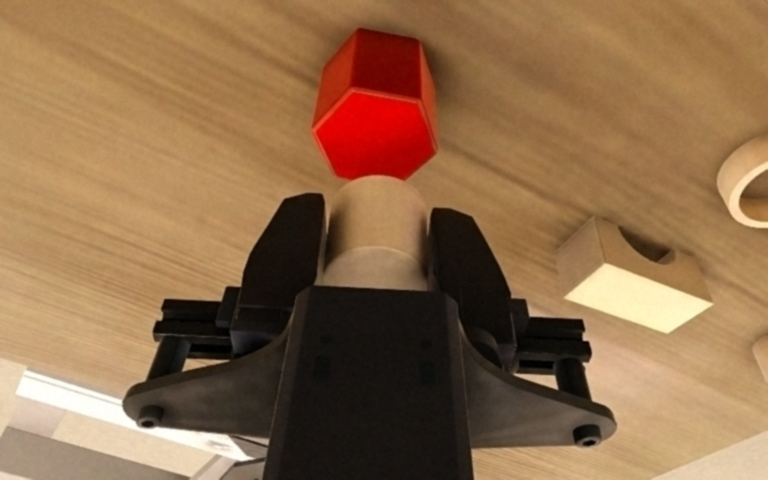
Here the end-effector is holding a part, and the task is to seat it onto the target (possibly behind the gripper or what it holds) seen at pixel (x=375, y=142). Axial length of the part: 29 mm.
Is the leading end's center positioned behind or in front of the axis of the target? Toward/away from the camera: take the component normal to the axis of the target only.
behind
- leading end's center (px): (378, 210)
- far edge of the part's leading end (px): (376, 243)
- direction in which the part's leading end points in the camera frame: [0.03, -0.71, 0.70]
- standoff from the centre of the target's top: 26.8 mm
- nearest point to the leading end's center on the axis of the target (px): (371, 197)
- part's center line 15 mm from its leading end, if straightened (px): (376, 247)
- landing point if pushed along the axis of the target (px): (382, 155)
